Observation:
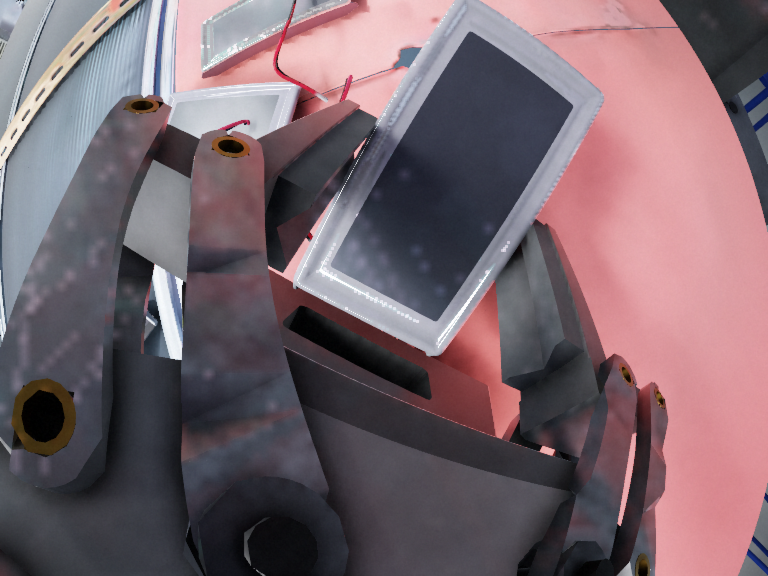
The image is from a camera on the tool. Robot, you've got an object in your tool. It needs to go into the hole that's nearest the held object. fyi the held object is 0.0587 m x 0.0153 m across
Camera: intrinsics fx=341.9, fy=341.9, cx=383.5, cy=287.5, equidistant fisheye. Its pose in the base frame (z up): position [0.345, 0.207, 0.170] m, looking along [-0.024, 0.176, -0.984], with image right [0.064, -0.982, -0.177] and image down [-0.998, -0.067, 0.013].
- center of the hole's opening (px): (362, 351)
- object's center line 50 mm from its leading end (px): (438, 201)
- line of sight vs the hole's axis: 52°
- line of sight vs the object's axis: 64°
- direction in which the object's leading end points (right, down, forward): [-0.50, 0.81, 0.33]
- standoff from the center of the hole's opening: 7 mm
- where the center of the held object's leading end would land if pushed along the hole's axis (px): (355, 335)
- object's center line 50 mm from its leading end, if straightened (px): (440, 205)

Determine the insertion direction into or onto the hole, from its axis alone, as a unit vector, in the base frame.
[-0.79, 0.51, -0.35]

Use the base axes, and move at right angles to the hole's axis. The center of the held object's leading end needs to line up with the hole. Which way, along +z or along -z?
+z

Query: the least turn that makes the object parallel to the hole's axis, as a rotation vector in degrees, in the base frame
[-3, -7, -2]

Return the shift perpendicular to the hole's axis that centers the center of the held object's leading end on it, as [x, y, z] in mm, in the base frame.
[-4.7, -4.3, 4.4]

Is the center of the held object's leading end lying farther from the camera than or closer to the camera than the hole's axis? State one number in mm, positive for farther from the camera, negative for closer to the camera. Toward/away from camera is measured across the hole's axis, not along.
5

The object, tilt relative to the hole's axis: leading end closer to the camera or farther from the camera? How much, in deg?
closer, 8°

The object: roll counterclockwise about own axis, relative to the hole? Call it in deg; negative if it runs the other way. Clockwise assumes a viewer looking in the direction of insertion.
3
